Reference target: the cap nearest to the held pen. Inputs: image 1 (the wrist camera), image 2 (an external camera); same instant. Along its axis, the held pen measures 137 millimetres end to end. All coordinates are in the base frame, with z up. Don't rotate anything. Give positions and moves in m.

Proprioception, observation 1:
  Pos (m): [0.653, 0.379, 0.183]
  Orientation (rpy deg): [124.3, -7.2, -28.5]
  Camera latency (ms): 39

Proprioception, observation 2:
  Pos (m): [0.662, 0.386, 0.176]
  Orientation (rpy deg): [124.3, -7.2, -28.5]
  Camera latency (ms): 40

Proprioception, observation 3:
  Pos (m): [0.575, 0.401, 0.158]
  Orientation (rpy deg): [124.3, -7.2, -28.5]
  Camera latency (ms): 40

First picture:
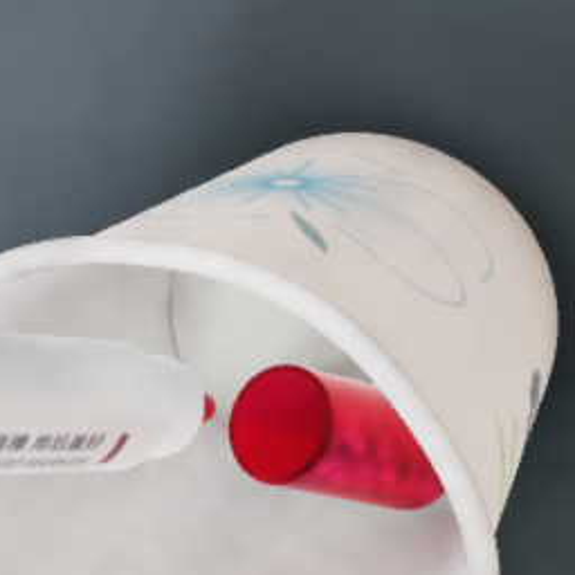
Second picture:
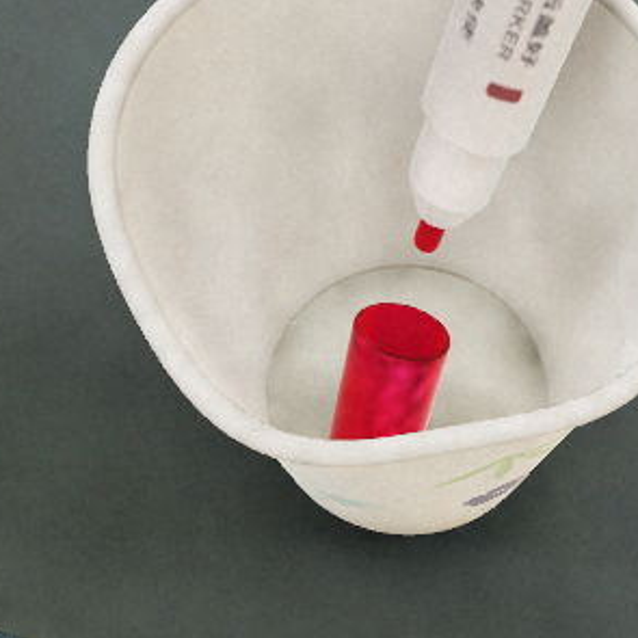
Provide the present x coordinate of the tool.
0.575
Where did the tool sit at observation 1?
[0.653, 0.379, 0.183]
